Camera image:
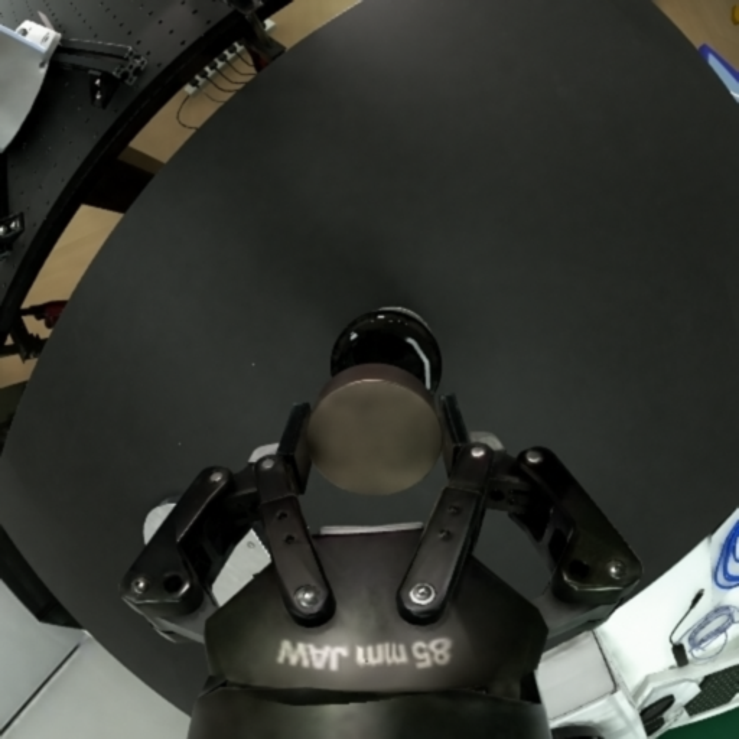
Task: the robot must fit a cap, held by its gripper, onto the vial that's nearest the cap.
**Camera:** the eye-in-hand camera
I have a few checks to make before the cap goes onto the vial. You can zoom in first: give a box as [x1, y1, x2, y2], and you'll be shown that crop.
[300, 320, 520, 540]
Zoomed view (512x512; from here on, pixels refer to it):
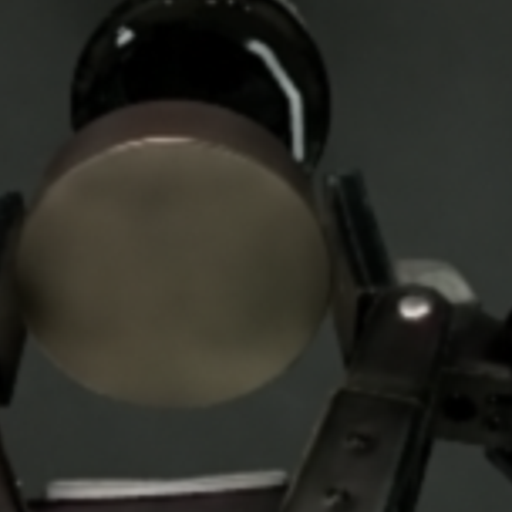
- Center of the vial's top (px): (190, 132)
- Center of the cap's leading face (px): (174, 235)
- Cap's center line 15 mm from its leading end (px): (172, 278)
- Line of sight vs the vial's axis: 13 degrees
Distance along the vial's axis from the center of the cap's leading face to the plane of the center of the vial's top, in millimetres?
Can't tell exactly when looking along the axis: probably 16 to 36 mm. A side view would help.
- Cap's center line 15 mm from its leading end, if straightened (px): (165, 263)
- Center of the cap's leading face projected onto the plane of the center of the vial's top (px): (185, 198)
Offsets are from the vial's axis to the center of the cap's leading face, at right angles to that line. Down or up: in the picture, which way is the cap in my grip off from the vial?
down
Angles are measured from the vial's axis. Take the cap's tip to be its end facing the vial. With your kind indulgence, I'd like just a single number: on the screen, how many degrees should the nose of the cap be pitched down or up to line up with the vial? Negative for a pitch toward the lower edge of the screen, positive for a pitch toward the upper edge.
-11°
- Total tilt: 12 degrees
